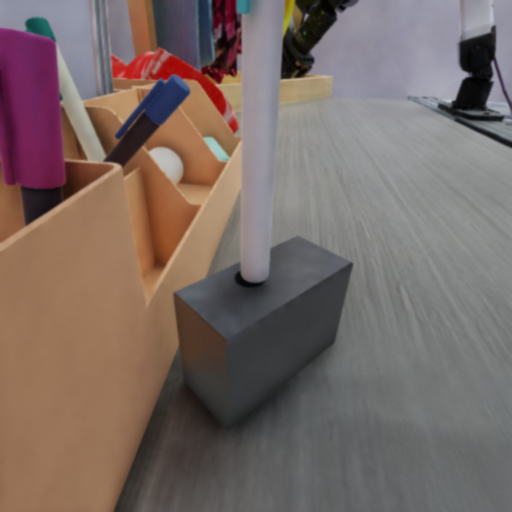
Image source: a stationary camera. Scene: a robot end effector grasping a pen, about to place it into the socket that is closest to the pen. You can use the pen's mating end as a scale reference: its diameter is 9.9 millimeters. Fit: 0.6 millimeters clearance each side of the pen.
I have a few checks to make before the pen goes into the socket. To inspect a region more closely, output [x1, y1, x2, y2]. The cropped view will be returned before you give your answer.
[210, 180, 330, 300]
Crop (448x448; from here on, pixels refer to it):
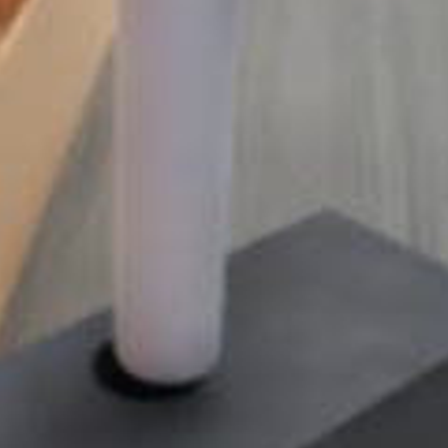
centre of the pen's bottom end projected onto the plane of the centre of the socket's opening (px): (166, 369)
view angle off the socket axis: 54°
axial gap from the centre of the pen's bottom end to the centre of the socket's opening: 0.0013 m
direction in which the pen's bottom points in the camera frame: [-0.03, 0.85, 0.53]
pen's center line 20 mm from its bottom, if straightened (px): (175, 170)
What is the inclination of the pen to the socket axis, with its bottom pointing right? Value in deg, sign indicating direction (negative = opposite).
1
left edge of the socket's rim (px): (90, 363)
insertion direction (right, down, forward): [-0.04, 0.84, 0.53]
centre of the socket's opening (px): (149, 365)
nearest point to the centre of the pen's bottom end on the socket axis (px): (149, 354)
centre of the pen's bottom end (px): (166, 357)
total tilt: 1°
